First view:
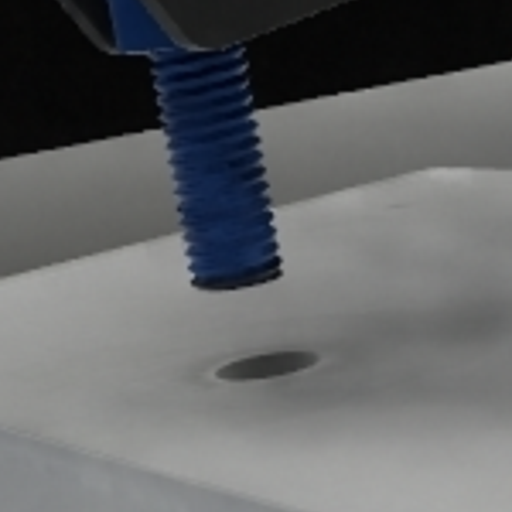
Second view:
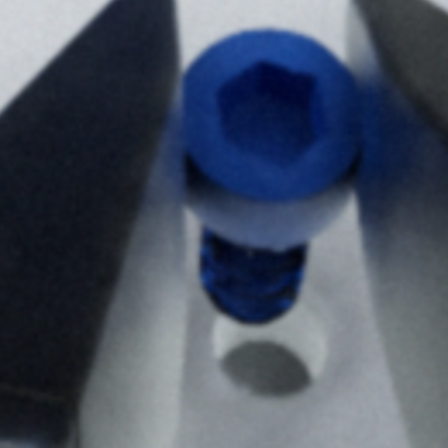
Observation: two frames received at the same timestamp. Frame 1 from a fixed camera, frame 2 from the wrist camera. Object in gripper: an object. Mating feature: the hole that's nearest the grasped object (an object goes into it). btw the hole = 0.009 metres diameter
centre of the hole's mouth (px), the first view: (267, 364)
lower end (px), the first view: (238, 281)
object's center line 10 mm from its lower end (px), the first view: (216, 163)
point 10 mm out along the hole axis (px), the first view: (248, 251)
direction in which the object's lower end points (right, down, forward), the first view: [0.16, 0.96, 0.25]
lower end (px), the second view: (250, 274)
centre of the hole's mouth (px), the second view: (270, 339)
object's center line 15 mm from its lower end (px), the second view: (260, 194)
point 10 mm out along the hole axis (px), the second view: (277, 295)
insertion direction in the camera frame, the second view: [0.05, 0.59, 0.81]
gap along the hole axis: 8.1 mm
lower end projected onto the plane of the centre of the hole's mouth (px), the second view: (246, 311)
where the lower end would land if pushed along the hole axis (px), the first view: (253, 374)
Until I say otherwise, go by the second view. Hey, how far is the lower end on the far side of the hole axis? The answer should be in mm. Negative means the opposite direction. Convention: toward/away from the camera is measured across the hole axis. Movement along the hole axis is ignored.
+2.0
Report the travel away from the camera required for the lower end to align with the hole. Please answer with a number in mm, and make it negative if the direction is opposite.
-2.0
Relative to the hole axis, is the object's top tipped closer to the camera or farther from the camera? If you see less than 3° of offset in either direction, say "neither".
neither
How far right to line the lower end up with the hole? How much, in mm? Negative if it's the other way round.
+2.2
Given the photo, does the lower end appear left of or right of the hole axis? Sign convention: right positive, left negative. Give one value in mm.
-2.2
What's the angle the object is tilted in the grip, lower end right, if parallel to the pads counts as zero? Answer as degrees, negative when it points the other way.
-1
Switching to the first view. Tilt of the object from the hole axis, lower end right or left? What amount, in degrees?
1° right
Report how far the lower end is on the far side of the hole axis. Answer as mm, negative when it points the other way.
-2.6
